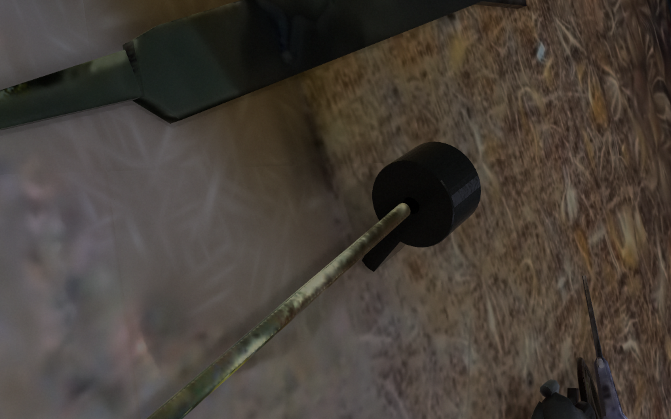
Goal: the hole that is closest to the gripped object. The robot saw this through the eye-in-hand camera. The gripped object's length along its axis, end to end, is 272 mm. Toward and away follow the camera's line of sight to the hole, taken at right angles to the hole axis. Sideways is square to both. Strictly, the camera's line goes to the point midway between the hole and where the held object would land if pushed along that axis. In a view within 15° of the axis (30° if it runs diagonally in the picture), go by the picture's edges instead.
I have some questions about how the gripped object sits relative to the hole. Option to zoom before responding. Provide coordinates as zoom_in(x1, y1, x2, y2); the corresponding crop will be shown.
zoom_in(340, 180, 440, 280)
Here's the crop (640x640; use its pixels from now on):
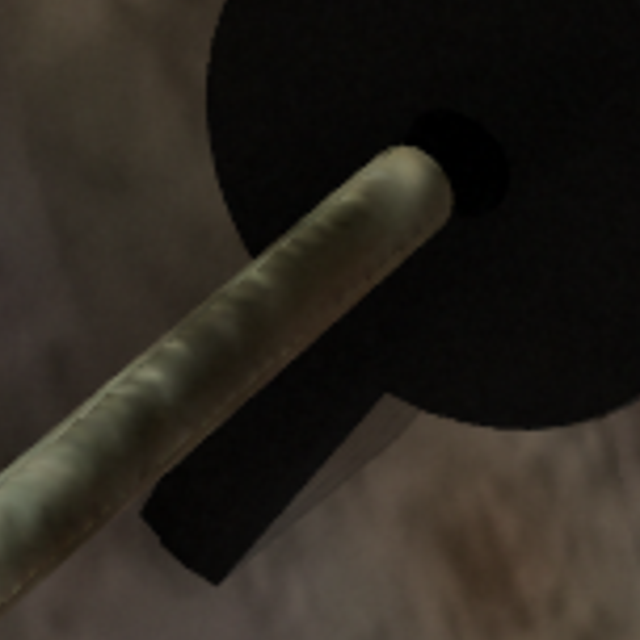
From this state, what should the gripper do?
Swing the gripped object's back end 4 degrees nearer to the camera, pivoting on its leading end. Shift the gripped object 1.6 mm nearer to the camera. Then slide it straight in.
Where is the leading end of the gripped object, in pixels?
(412, 189)
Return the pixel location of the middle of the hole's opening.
(456, 163)
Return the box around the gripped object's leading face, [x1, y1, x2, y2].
[372, 145, 454, 232]
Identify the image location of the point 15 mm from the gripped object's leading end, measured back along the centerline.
(240, 319)
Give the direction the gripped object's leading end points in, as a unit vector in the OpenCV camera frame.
[0.60, -0.40, 0.69]
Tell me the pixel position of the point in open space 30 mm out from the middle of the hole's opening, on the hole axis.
(120, 414)
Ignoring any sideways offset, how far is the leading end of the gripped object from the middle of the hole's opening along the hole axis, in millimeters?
1.9 mm
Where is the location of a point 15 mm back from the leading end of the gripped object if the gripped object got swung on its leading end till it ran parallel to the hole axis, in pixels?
(251, 310)
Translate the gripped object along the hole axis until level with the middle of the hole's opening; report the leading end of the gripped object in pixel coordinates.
(432, 175)
